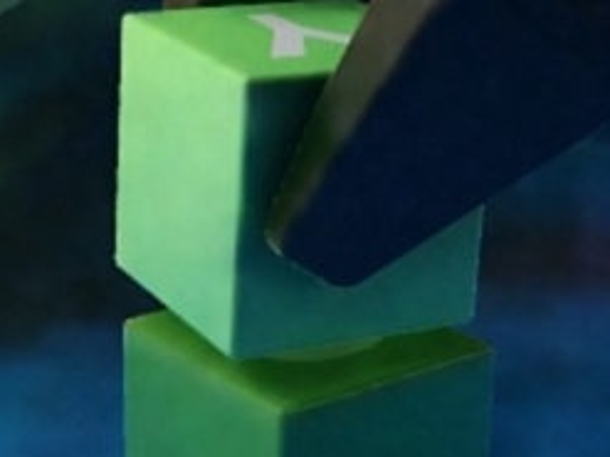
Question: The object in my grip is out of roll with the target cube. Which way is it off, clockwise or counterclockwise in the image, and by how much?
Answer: Clockwise, by 8.6°.
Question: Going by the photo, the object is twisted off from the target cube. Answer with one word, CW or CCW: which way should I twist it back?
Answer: CCW
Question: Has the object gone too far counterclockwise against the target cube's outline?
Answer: No
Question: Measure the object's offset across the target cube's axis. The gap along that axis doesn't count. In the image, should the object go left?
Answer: No
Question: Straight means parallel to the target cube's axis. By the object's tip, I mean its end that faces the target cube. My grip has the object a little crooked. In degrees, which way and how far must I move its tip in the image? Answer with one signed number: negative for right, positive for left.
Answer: -2.0°
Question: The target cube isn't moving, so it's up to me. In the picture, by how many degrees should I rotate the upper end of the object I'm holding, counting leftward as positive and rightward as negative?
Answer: 2.0°
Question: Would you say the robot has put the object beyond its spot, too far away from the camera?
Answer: Yes
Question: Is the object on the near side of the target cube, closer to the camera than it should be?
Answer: No
